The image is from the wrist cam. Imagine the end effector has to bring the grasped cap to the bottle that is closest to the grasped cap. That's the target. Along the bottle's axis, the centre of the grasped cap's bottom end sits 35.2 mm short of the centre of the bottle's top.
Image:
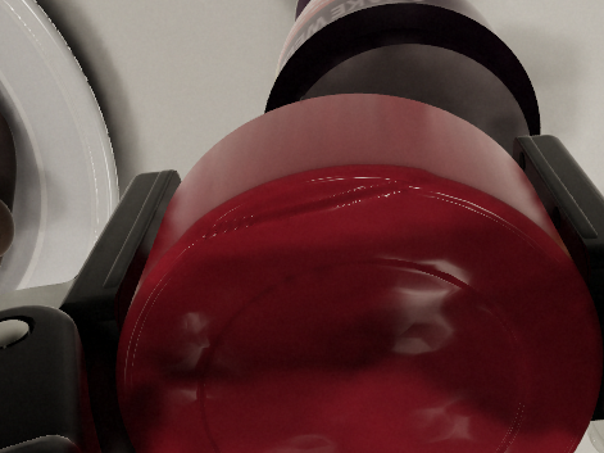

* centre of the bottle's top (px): (406, 167)
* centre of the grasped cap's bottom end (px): (356, 280)
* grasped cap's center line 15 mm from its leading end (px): (361, 355)
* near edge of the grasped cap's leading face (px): (330, 93)
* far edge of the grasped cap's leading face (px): (377, 433)
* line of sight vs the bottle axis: 24°
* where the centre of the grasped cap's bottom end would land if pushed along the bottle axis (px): (352, 169)
